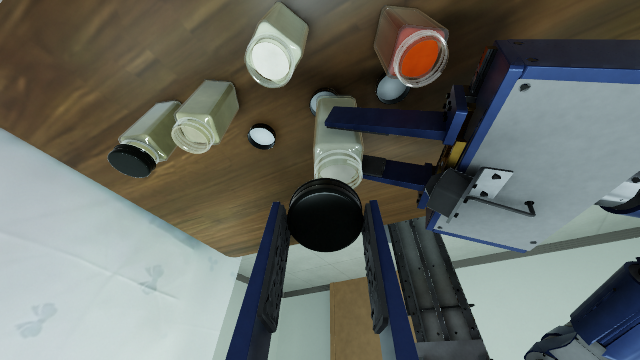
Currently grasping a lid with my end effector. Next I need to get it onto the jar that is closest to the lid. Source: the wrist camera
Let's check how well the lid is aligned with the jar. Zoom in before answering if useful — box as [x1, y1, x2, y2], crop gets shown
[240, 60, 440, 260]
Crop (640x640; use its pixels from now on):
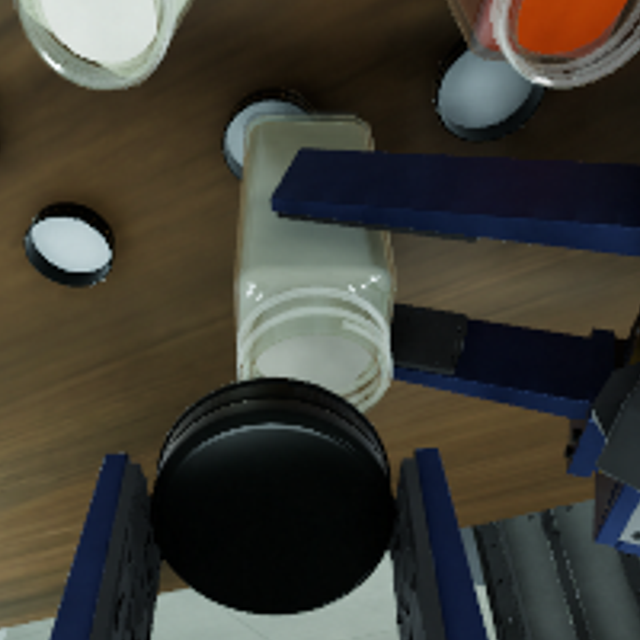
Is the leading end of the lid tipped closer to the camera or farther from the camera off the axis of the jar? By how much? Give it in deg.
farther, 22.5°
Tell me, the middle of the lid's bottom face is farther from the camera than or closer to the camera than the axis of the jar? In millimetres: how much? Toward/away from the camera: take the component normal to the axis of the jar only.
closer, 20.5 mm
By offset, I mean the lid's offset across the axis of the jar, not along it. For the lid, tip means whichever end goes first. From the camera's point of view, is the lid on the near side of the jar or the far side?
The near side.
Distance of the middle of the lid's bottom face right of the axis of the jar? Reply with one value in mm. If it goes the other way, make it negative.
-9.1
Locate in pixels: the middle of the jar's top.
x=315, y=384
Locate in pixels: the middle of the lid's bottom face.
x=273, y=481
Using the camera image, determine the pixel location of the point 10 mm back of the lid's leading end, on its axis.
x=271, y=514
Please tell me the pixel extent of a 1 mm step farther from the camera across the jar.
2.8
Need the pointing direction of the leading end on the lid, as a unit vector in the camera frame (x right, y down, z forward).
[0.04, -0.41, 0.91]
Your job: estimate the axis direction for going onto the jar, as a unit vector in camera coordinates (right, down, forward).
[0.02, -0.73, 0.68]
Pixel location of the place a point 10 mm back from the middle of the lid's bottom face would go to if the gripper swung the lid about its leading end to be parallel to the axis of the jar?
x=272, y=530
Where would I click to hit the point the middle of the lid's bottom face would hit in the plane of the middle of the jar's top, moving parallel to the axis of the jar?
x=274, y=322
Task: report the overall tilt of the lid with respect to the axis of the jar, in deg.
22.5°
